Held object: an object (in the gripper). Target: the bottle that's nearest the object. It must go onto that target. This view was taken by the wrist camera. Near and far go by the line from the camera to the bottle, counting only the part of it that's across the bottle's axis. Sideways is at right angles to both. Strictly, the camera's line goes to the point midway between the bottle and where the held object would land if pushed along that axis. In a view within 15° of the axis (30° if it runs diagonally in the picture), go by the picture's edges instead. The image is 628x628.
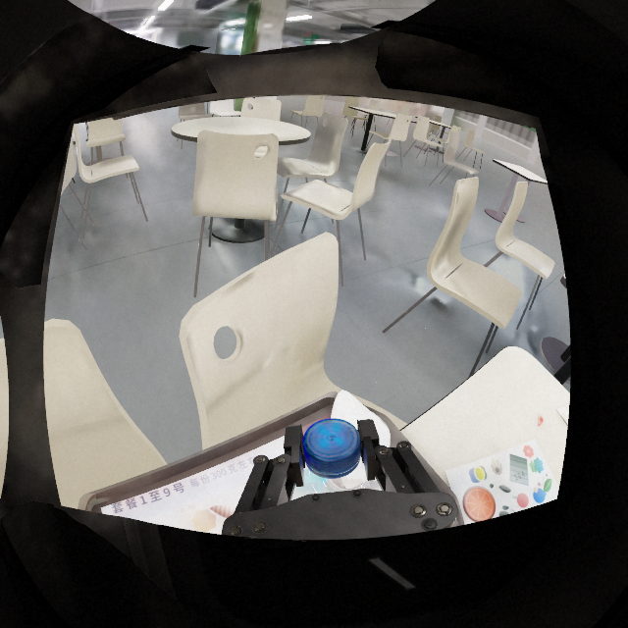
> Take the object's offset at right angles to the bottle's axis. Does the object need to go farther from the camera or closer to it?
Farther from the camera, by 11.1 mm.
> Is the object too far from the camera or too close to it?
Too close to the camera, by 11.1 mm.
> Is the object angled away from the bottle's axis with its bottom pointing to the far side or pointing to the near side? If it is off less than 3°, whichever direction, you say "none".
Near side
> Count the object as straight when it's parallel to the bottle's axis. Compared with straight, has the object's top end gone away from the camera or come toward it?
Away
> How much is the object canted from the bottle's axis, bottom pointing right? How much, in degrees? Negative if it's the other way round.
20
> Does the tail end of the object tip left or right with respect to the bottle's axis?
Left
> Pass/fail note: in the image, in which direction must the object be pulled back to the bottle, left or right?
Right
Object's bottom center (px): [332, 456]
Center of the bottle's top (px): [354, 462]
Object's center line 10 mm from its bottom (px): [331, 445]
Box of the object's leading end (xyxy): [304, 435, 360, 479]
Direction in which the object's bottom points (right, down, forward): [0.08, 0.88, 0.47]
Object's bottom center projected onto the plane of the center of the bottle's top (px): [327, 464]
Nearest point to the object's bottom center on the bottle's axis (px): [360, 453]
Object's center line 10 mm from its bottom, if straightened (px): [336, 449]
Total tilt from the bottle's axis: 20°
